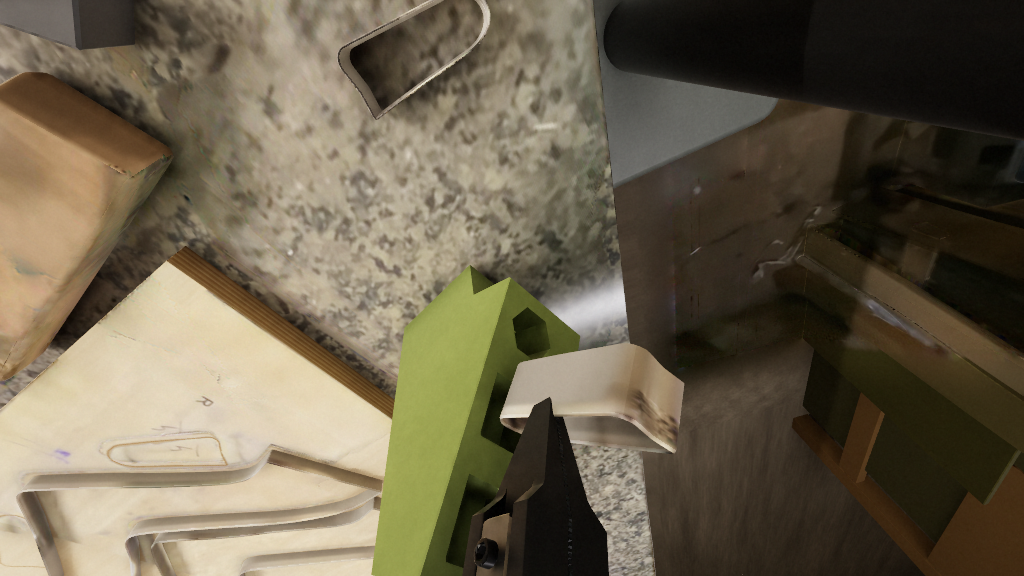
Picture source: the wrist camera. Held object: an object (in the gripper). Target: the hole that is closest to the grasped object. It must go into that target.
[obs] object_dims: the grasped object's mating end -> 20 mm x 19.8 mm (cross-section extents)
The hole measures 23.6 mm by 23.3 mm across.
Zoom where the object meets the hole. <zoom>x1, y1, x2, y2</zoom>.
<zoom>420, 230, 700, 510</zoom>
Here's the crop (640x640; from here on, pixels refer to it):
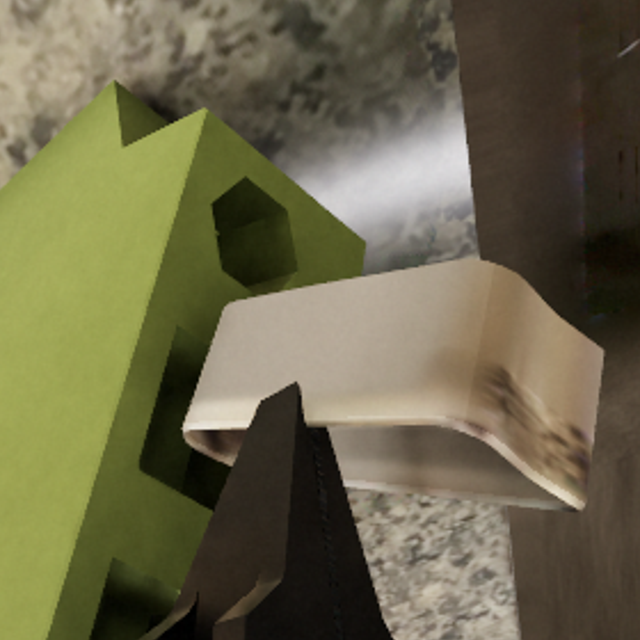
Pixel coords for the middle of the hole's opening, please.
(212, 426)
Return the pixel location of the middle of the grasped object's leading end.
(219, 390)
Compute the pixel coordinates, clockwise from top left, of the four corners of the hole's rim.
(176, 324), (275, 391), (248, 531), (136, 468)
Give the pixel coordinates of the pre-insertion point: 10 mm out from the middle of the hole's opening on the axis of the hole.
(258, 418)
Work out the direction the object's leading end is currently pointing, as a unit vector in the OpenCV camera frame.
[-0.64, 0.21, 0.74]
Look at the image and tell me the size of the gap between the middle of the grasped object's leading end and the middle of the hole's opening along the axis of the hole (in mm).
2.8
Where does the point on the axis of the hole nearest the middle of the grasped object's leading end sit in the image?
(224, 424)
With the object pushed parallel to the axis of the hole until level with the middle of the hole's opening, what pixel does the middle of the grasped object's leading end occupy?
(206, 393)
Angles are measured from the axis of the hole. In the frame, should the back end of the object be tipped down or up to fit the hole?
up
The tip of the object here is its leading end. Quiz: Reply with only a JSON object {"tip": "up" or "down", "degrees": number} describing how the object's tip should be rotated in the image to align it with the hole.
{"tip": "down", "degrees": 7}
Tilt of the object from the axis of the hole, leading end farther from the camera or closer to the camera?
farther
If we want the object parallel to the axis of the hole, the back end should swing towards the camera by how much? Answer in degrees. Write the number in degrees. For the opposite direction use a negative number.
-6
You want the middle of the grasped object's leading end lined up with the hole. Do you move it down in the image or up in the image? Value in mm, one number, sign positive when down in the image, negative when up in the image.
5.1
